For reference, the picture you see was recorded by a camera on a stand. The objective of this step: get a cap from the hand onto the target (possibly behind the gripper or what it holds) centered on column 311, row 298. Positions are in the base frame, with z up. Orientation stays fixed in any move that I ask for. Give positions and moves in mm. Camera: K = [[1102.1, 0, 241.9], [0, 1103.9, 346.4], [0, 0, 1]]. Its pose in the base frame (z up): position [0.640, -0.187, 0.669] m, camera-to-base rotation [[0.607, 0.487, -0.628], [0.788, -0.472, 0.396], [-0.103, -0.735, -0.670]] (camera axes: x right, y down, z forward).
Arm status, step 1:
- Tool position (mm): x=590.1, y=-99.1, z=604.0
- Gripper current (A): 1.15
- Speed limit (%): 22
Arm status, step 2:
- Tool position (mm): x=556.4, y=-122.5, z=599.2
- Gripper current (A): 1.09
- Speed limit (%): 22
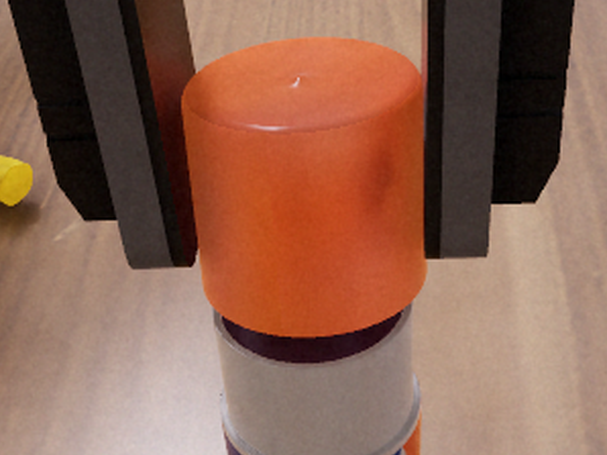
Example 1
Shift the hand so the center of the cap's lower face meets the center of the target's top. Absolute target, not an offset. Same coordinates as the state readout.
x=556.3, y=-123.1, z=595.4
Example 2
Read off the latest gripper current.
1.09 A
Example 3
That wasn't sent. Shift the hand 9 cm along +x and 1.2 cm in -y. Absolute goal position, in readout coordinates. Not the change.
x=646.4, y=-134.5, z=599.2
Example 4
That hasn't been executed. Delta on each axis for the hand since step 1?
x=-33.7, y=-23.4, z=-4.8
